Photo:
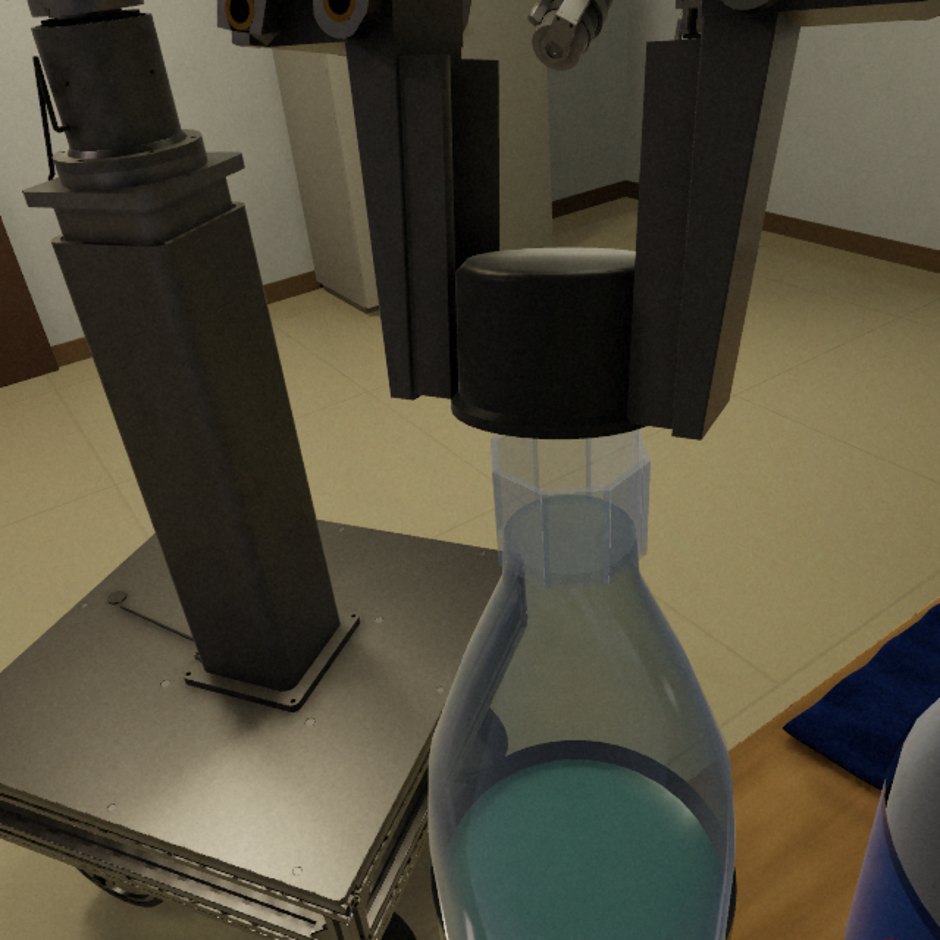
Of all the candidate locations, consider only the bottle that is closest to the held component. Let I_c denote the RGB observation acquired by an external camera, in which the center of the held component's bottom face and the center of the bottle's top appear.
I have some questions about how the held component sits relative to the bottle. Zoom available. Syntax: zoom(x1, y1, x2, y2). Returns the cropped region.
zoom(380, 160, 770, 550)
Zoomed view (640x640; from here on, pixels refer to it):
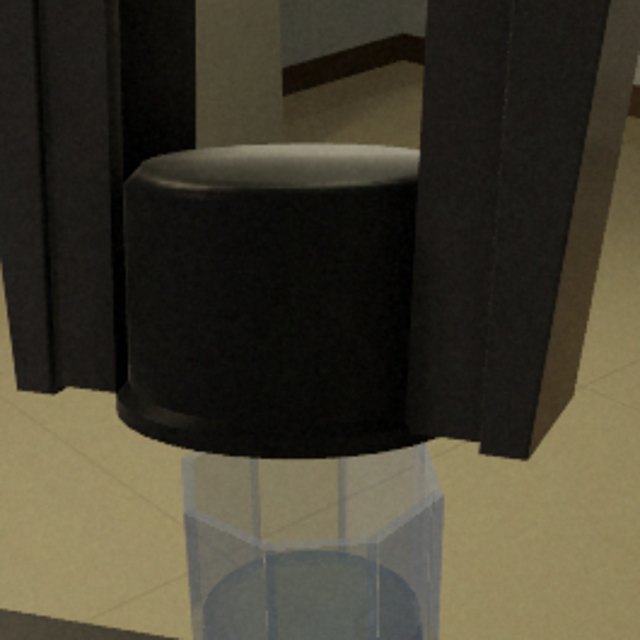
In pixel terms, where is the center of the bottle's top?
[308, 474]
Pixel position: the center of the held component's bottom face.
[289, 404]
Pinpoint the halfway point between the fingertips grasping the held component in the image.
[290, 379]
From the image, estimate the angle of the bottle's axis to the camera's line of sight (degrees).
59 degrees
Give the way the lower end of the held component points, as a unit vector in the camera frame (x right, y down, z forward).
[0.03, 0.94, 0.35]
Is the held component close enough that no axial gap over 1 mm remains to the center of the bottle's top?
No
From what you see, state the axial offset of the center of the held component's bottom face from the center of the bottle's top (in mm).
11 mm
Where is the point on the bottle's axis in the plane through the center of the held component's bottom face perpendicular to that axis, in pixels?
[306, 387]
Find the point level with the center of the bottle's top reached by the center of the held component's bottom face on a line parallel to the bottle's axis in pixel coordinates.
[293, 492]
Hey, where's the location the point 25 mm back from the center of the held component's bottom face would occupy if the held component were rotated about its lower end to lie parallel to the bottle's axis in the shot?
[281, 183]
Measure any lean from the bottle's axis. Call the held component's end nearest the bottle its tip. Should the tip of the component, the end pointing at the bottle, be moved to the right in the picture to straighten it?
Yes
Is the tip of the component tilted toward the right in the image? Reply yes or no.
no
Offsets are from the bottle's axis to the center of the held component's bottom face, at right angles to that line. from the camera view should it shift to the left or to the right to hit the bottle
to the right
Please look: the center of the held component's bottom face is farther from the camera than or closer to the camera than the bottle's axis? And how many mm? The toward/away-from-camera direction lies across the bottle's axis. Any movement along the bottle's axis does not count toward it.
Closer, 4 mm
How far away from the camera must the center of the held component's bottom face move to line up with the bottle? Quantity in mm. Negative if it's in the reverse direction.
4
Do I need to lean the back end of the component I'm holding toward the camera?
Yes.
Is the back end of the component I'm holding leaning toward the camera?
No.
